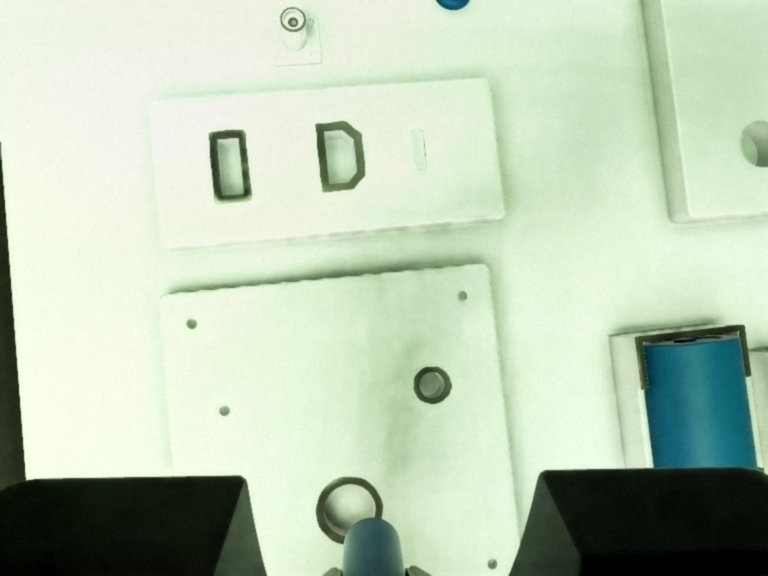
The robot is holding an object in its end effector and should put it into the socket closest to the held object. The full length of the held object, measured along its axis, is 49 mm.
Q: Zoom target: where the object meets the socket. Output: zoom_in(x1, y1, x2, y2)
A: zoom_in(280, 426, 430, 576)
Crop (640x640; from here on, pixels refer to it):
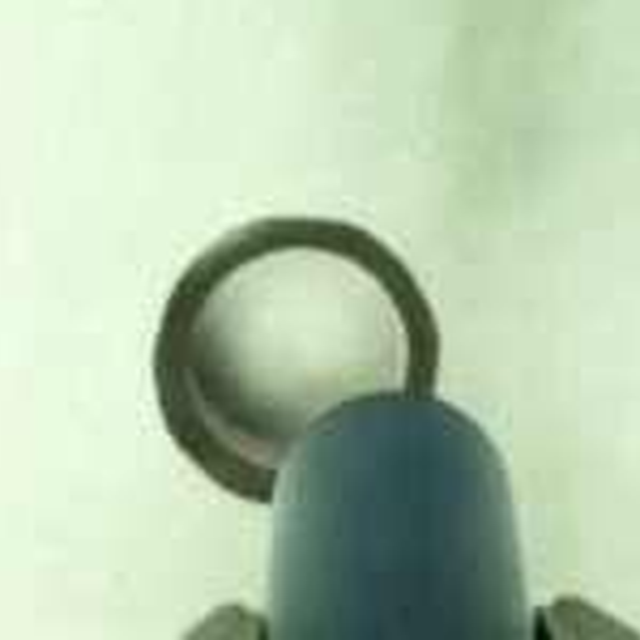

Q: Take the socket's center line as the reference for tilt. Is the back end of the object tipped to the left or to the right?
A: left

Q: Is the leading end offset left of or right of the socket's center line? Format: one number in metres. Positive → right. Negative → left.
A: 0.0045

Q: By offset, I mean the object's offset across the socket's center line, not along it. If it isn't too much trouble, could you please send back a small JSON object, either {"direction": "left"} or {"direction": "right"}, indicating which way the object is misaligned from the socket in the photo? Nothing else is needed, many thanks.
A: {"direction": "right"}

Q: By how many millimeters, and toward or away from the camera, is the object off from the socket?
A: 2.5 mm away from the camera.

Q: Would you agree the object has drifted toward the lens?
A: No
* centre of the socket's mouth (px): [297, 362]
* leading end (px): [392, 510]
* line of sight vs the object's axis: 20°
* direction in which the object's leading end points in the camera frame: [-0.03, 0.04, 1.00]
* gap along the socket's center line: 0.0290 m
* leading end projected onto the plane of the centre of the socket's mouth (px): [361, 379]
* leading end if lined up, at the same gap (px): [319, 489]
